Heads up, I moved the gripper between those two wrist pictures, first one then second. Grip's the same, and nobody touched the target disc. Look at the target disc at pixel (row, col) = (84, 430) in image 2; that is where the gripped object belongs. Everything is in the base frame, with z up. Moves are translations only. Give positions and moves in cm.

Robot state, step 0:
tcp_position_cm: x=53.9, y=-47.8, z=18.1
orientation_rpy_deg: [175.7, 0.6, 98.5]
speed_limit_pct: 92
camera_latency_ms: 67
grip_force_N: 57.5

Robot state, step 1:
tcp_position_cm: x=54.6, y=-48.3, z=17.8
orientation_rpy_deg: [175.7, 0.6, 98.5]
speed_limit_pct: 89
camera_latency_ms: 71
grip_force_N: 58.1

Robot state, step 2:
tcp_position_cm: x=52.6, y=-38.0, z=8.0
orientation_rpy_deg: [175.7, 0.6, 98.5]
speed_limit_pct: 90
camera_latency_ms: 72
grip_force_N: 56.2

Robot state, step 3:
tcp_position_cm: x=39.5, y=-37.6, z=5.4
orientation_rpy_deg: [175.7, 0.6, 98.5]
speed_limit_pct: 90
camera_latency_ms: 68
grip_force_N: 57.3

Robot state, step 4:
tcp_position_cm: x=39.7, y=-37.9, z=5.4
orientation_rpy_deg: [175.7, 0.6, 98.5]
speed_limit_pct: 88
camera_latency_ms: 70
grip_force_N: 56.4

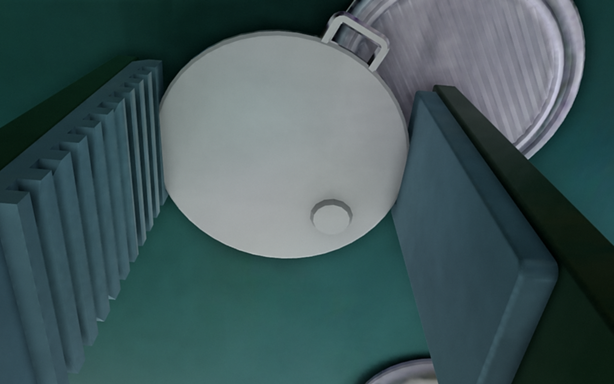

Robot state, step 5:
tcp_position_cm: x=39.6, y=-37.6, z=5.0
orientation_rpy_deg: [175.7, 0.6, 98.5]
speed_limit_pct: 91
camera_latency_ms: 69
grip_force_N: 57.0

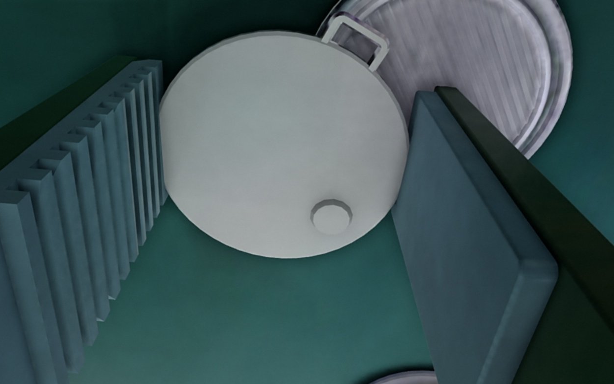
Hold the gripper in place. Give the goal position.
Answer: x=39.6, y=-37.6, z=5.0
